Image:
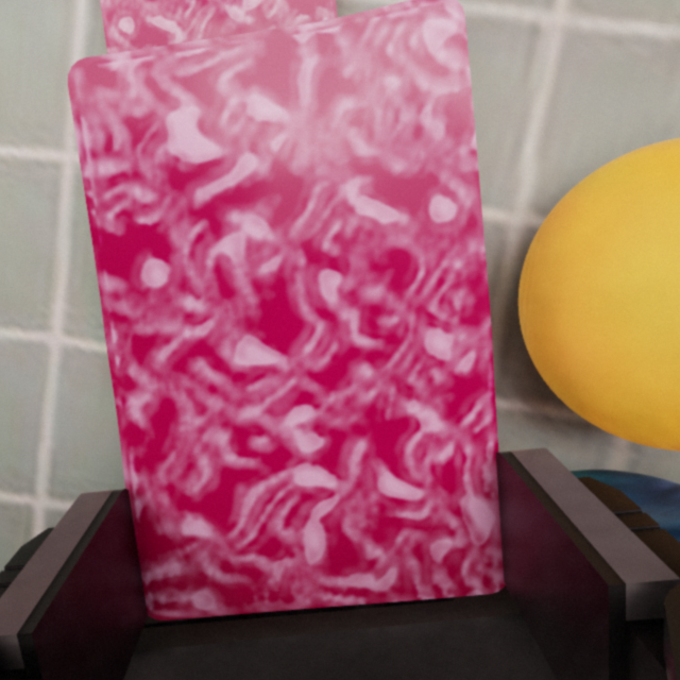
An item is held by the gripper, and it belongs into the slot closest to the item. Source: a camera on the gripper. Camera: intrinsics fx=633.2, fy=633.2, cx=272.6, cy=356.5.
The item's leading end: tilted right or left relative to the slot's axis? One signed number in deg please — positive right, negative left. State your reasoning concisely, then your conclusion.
Leading end at [324, 609]
50 mm back along its center line: [289, 293]
If it were straight, that would be at [283, 295]
The difference has a component of 7.1 px right
At about 6.86 px/mm, that's 7.1 / 6.86 = 1.0 mm
Its tail end leans asin(1.0 / 50) = 1° that way, so its leading end points left
=> -1

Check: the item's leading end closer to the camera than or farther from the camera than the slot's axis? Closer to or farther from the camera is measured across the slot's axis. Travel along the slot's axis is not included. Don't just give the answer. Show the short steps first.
Leading end at [324, 609], slot at [276, 612]
Gap along the axis ≈ 3.3 mm
Pushed straight in, it lands at [327, 628]
Its miss has a component of 23.0 px closer to the camera
Scale that way ≈ 3.55 px/mm
Offset = 23.0 / 3.55 = 6.5 mm
=> closer

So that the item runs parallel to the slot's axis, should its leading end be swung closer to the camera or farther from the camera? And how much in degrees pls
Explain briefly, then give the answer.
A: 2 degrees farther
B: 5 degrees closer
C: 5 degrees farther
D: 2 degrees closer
Leading end at [324, 609]
50 mm back along its center line: [289, 293]
If it were straight, that would be at [283, 295]
The difference has a component of 1.0 px farther from the camera
At about 0.62 px/mm, that's 1.0 / 0.62 = 1.6 mm
Its tail end leans asin(1.6 / 50) = 2° that way, so its leading end points closer to the camera
=> A

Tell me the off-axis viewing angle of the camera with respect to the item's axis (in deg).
60 degrees

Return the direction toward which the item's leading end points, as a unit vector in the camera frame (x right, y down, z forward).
[0.11, 0.98, 0.14]

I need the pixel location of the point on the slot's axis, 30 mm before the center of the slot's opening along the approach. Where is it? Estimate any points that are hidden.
[252, 442]

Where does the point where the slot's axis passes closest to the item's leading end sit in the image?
[274, 594]
